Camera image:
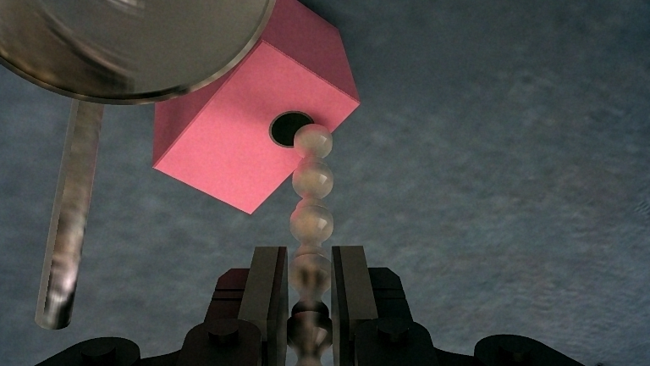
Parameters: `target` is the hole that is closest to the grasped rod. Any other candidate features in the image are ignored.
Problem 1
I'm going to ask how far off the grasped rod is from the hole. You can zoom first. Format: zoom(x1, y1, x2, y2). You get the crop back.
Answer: zoom(210, 100, 380, 270)
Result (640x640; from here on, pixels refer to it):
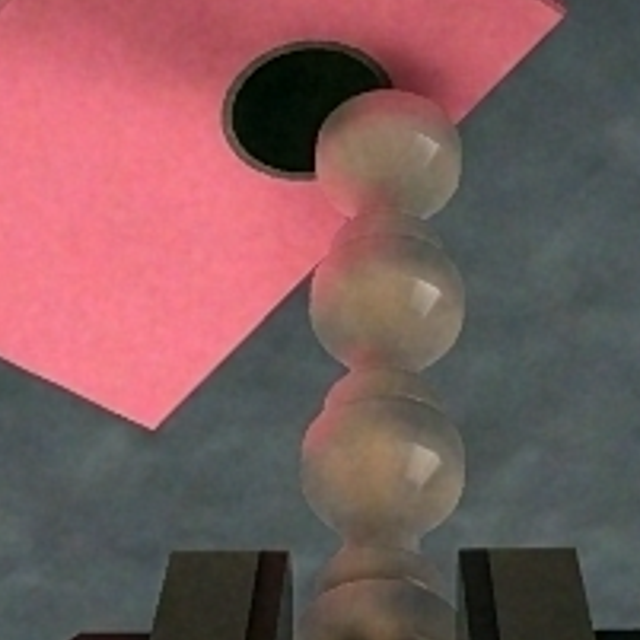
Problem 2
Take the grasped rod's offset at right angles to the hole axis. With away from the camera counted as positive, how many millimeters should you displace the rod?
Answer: -1.2 mm
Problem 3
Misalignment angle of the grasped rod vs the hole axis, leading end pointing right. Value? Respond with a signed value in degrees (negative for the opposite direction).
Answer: +8
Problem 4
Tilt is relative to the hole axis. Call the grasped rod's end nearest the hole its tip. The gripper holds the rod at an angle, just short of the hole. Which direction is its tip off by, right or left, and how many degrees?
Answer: Right, 8 degrees
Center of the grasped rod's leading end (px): (388, 139)
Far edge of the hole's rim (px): (321, 171)
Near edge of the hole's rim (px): (296, 50)
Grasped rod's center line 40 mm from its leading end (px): (380, 534)
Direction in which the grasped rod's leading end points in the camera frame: [0.00, -0.69, 0.72]
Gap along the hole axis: 0.36 cm
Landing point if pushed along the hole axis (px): (382, 110)
